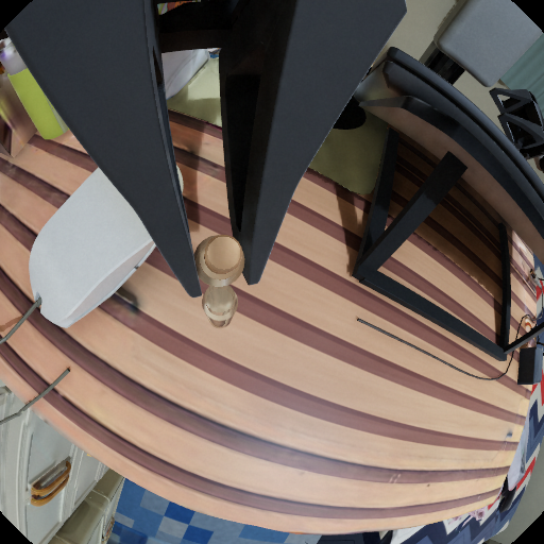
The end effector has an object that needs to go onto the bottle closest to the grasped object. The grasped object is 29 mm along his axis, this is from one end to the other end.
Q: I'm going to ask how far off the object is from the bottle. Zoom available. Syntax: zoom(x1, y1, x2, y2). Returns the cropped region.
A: zoom(130, 130, 330, 330)
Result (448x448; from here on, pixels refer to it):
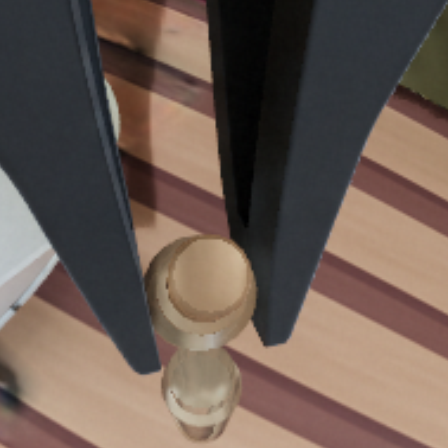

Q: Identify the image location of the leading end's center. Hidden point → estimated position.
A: [194, 301]

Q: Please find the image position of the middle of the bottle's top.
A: [201, 373]

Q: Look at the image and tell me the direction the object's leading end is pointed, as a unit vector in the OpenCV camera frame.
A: [-0.27, 0.05, 0.96]

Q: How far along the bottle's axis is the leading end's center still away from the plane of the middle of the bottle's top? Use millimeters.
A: Unclear from nearly end-on: probably 0 to 10 mm. A look from the side would settle it.

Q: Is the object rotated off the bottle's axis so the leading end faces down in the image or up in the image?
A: up

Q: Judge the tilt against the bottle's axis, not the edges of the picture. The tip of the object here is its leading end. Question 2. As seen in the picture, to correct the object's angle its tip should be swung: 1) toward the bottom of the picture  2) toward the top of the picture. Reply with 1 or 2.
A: 1

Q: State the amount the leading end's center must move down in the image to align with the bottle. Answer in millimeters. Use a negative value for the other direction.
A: 9.0

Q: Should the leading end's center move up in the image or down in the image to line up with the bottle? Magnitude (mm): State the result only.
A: 9.0 mm down

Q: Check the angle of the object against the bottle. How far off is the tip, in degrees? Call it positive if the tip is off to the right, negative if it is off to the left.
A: -4°

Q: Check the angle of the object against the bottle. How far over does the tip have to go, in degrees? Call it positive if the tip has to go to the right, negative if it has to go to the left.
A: +4°

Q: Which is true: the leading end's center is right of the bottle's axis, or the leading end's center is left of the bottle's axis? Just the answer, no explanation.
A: left
